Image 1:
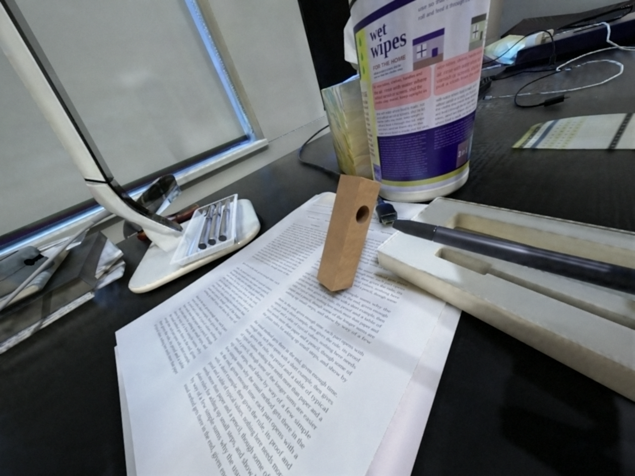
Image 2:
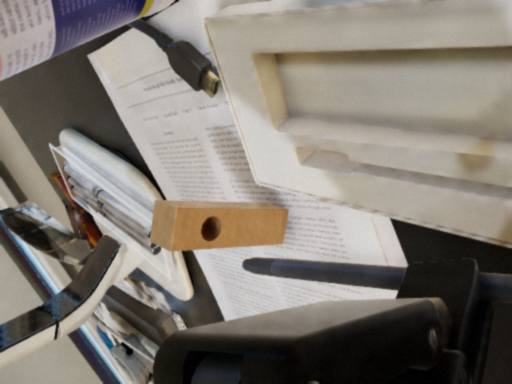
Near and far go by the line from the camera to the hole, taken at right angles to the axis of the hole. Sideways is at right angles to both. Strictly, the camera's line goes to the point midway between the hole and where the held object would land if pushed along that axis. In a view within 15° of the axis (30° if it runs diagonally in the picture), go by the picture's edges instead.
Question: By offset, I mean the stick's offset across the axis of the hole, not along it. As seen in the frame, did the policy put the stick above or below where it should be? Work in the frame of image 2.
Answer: Below

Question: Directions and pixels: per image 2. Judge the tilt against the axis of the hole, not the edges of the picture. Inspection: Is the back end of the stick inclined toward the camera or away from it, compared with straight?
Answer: The back end is inclined 7° toward the camera.

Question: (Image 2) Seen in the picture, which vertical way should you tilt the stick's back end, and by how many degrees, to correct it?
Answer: Down, 12°

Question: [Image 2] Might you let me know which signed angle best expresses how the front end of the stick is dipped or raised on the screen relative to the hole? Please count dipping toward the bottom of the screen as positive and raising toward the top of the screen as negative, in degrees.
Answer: +12°

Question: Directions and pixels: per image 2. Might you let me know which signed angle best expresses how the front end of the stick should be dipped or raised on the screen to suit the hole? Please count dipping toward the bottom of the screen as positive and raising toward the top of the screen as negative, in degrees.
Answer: -12°
